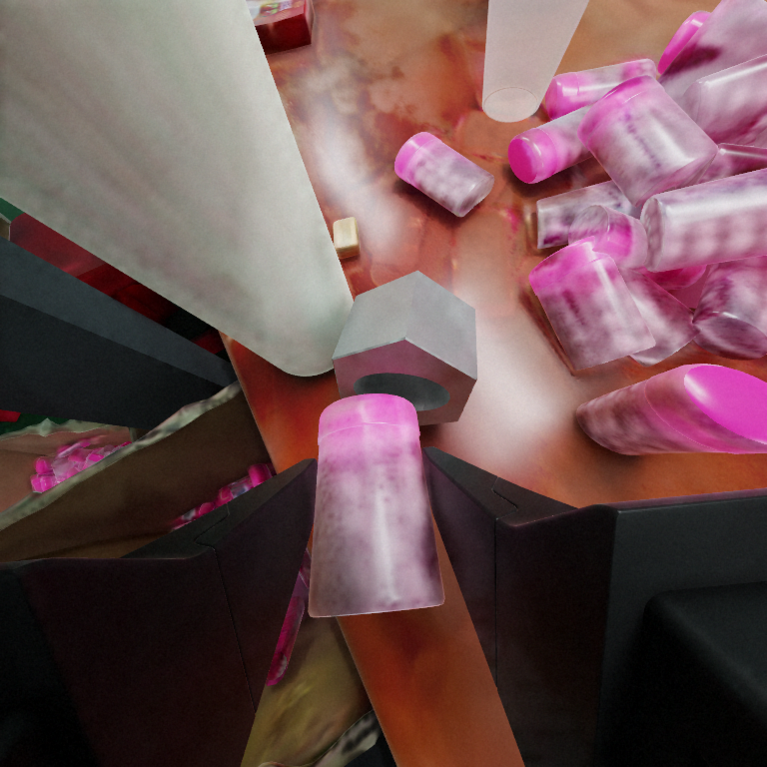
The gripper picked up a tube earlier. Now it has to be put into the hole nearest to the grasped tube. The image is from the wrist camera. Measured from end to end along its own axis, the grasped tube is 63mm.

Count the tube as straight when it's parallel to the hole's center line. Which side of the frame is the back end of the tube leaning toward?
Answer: Right
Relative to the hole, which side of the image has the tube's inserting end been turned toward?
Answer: Left
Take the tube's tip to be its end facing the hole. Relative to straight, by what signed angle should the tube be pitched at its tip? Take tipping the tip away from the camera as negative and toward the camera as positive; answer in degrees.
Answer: +3°
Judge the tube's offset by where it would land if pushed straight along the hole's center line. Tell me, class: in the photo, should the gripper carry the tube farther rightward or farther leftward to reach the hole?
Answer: It should carry it farther rightward.
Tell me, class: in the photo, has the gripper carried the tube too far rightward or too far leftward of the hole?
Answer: It has carried it too far leftward.
